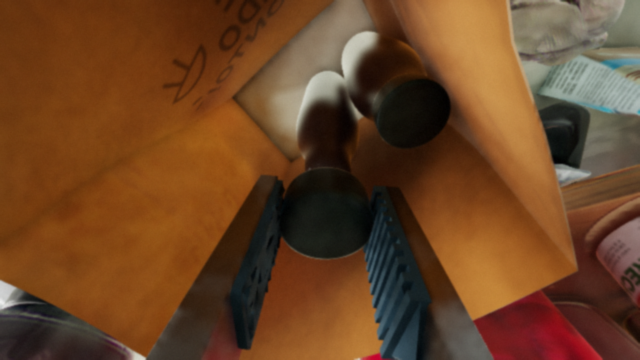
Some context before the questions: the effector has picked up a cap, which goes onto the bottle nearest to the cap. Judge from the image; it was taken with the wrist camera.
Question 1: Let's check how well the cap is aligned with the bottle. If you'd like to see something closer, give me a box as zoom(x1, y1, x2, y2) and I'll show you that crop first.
zoom(250, 70, 450, 270)
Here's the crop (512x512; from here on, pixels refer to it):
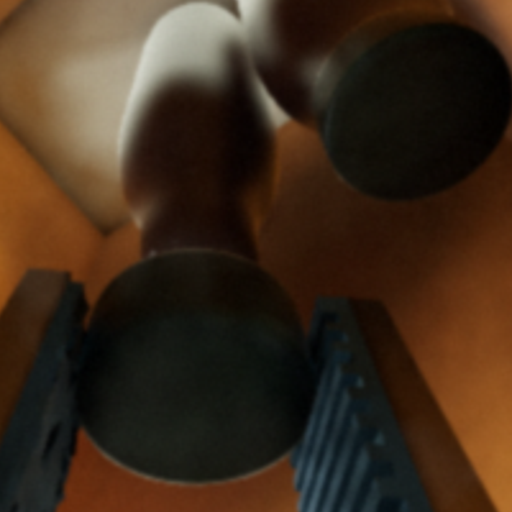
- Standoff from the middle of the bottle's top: 33.9 mm
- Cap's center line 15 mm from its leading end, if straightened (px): (193, 414)

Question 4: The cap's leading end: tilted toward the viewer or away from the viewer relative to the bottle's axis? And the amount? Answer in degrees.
Away, 1°

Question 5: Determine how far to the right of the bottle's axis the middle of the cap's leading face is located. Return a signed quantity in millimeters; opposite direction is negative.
-0.6
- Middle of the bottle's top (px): (198, 280)

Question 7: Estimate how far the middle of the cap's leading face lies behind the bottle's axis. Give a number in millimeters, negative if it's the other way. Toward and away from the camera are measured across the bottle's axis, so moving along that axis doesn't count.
-13.9
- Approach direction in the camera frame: [0.03, -0.59, 0.81]
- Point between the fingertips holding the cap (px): (196, 356)
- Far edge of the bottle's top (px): (198, 319)
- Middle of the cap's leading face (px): (194, 336)
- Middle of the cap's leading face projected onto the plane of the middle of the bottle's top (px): (196, 223)
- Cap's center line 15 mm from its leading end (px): (195, 412)
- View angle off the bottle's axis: 36°
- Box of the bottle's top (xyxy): [148, 237, 248, 318]
